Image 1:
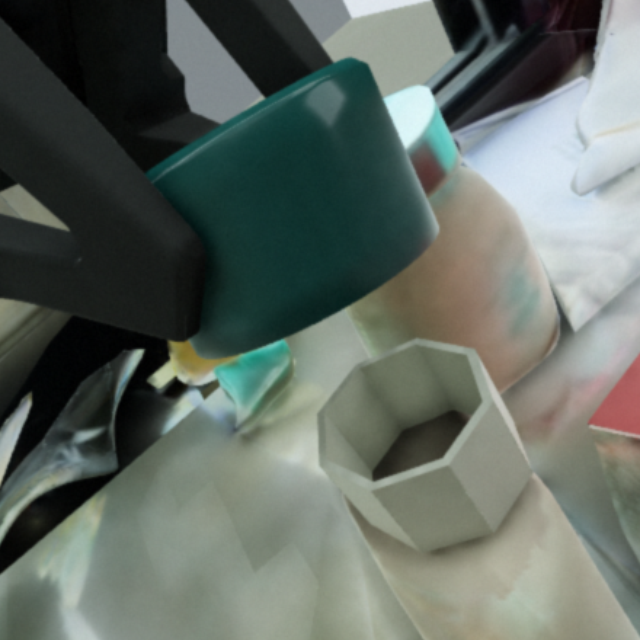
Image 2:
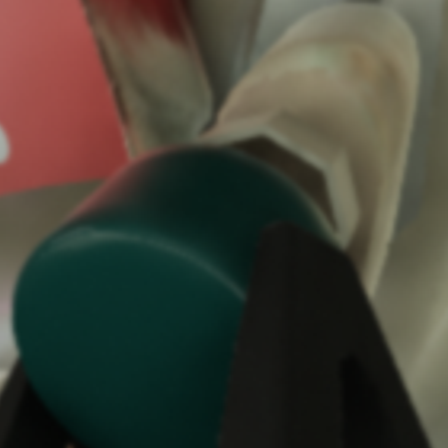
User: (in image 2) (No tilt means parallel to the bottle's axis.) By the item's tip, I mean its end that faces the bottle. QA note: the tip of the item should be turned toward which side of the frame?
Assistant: Left

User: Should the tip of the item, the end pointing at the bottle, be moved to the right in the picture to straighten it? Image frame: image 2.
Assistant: No

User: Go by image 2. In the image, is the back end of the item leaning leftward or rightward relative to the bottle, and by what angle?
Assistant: Leftward, 10°

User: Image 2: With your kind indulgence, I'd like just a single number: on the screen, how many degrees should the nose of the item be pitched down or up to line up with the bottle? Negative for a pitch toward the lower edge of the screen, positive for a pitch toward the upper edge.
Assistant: -14°

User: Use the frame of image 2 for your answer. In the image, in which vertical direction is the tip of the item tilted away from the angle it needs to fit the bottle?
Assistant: Up
